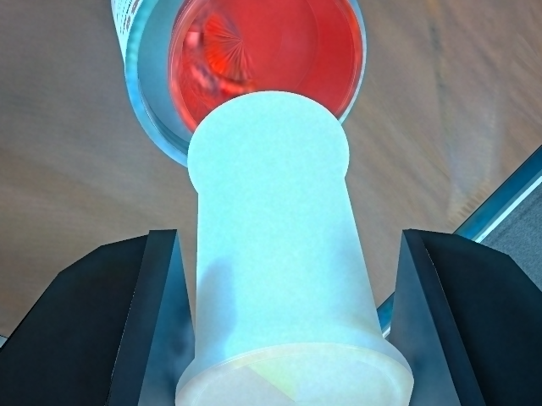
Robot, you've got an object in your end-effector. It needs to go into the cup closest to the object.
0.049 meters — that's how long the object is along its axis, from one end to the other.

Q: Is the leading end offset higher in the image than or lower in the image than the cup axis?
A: Lower

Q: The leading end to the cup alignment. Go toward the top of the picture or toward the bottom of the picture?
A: Up

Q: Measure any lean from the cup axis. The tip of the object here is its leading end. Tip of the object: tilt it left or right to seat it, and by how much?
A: Left by 12°

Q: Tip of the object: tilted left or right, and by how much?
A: Right by 12°

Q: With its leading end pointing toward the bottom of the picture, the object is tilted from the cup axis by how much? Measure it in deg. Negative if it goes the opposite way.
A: -11

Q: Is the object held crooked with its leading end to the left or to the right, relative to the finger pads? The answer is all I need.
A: Left

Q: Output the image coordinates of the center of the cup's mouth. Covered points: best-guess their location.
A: [270, 71]

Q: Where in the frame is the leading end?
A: [268, 158]

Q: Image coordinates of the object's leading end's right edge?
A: [346, 158]

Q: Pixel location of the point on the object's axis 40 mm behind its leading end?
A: [288, 347]

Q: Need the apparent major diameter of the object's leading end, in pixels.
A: 160 px

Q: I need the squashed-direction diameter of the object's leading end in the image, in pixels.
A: 125 px

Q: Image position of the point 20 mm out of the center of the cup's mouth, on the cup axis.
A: [298, 103]

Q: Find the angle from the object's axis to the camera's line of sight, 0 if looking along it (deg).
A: 39°

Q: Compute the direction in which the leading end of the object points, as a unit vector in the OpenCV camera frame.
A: [-0.07, -0.68, 0.73]

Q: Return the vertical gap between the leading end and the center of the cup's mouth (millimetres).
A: 34.2 mm

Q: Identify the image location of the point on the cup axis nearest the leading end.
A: [323, 131]

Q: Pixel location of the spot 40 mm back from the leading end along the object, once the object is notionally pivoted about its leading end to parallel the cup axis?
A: [357, 300]

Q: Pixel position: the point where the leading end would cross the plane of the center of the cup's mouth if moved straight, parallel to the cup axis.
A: [227, 92]
